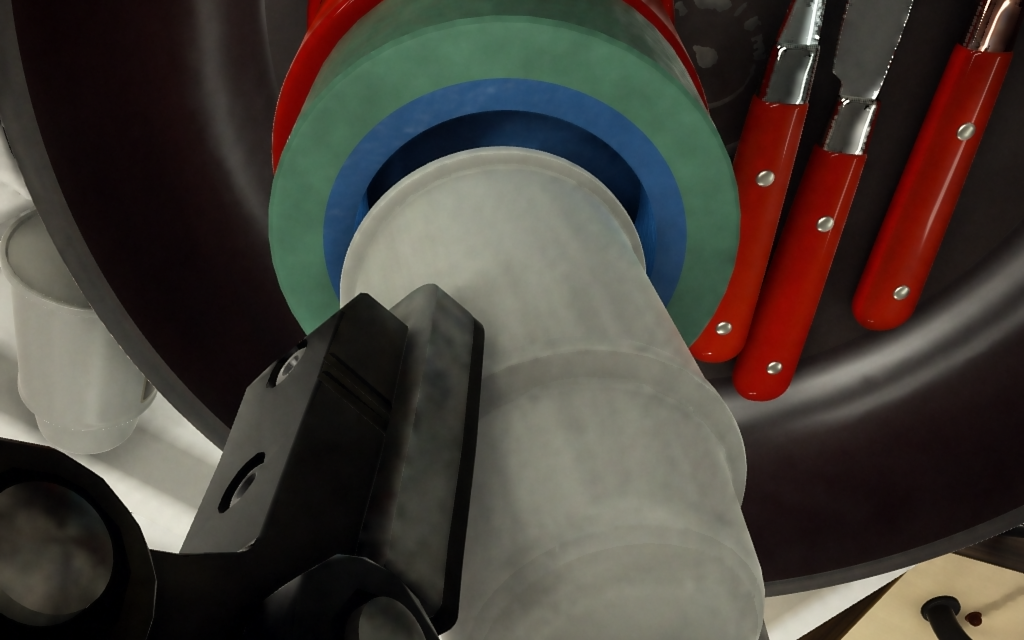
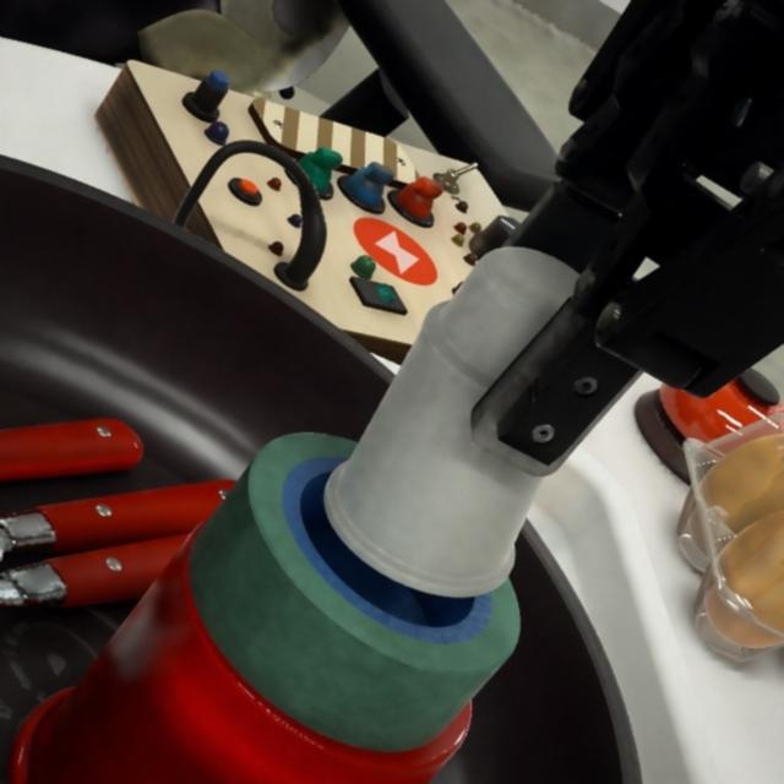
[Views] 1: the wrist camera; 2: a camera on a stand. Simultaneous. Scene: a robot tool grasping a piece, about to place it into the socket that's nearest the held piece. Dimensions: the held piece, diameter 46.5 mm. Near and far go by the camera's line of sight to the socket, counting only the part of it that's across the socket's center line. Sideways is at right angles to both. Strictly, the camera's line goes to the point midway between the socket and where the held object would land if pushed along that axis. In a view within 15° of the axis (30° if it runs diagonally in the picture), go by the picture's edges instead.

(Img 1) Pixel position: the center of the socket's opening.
(505, 253)

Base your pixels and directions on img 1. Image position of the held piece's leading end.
(494, 293)

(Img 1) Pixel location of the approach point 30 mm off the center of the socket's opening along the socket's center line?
(508, 371)

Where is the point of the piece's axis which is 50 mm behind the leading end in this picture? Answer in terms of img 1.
(567, 503)

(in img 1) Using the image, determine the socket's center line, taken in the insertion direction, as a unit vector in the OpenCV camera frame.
[-0.02, -0.58, 0.82]

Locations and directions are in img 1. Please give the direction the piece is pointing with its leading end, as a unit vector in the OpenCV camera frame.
[-0.17, -0.46, 0.87]

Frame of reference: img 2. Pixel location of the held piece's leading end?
(417, 528)

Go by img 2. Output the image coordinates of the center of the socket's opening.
(388, 547)

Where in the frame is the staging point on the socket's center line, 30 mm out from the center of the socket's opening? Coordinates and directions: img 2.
(461, 457)

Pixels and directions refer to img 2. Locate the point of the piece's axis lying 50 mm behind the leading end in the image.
(505, 355)

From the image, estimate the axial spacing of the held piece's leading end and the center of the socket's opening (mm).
8 mm

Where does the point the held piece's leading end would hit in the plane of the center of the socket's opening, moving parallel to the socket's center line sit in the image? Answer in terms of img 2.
(399, 551)

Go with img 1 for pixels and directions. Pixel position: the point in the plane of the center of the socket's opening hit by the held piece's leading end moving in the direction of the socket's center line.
(494, 266)

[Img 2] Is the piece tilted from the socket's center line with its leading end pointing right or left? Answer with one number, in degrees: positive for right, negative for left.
10

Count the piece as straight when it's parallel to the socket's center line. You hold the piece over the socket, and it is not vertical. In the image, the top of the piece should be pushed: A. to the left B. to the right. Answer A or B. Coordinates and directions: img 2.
B

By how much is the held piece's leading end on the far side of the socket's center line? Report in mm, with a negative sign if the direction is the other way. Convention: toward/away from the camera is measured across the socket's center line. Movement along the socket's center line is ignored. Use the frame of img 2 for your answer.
2

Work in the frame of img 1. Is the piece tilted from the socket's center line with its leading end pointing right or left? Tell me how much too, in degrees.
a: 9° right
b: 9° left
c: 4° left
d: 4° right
b

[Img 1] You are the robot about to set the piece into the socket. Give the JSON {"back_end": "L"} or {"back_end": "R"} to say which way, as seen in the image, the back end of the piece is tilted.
{"back_end": "R"}
